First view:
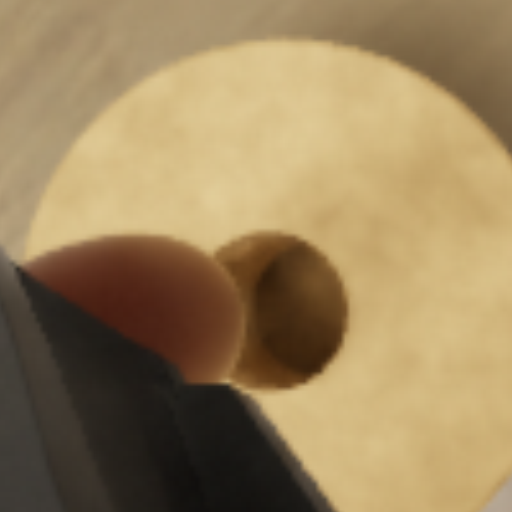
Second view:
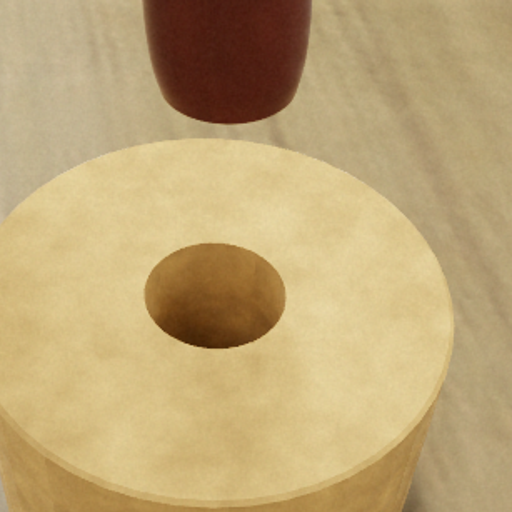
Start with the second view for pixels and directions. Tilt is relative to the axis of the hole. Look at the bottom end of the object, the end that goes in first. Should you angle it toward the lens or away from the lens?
away
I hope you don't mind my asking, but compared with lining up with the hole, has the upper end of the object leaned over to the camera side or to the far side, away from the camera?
Far side
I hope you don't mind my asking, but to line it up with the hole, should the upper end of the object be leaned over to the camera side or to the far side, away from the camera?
Camera side
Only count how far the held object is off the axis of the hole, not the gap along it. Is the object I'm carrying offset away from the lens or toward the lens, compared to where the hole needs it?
It's offset away from the lens.
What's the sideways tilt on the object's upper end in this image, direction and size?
Left, 2.8°
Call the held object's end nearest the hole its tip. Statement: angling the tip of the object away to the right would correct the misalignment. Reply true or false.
false
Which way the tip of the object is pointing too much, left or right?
It points too much to the right.
